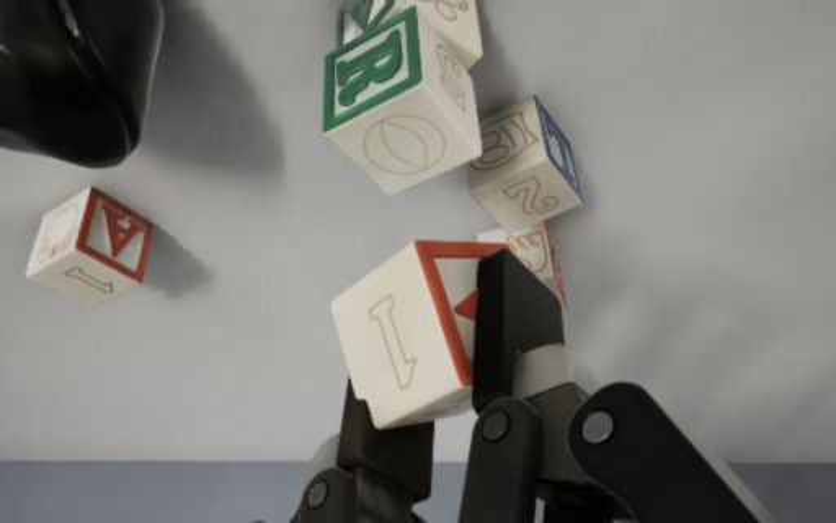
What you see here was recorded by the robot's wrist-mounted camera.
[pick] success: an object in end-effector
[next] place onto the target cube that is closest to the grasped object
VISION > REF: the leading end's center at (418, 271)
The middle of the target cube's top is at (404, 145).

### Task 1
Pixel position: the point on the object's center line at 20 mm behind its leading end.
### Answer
(447, 356)

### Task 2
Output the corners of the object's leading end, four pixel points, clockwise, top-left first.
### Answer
(326, 302), (413, 237), (510, 240), (422, 297)

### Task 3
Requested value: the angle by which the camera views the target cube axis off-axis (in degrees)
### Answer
46

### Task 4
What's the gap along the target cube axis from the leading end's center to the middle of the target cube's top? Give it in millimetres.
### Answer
39.5 mm

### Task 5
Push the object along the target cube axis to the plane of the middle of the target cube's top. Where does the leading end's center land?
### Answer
(410, 142)

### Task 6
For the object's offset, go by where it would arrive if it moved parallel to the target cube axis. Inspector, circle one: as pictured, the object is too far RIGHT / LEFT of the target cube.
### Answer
Right

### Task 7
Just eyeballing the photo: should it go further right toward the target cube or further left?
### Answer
It should go further left.

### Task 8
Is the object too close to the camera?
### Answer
Yes.

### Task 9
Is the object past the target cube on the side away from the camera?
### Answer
No

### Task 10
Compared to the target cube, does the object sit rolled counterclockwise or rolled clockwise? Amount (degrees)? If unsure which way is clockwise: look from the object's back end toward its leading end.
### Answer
20° counterclockwise

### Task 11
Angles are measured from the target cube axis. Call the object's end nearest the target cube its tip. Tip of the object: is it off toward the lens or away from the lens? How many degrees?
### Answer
Toward the lens, 16°

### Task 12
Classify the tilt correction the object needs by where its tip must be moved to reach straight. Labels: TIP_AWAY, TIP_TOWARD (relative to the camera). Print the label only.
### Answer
TIP_AWAY

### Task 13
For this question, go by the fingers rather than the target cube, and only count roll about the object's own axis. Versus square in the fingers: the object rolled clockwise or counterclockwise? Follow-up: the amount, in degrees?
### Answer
11° counterclockwise

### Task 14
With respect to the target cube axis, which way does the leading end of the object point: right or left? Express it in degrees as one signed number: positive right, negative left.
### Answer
-14

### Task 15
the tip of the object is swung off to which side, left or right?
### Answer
left
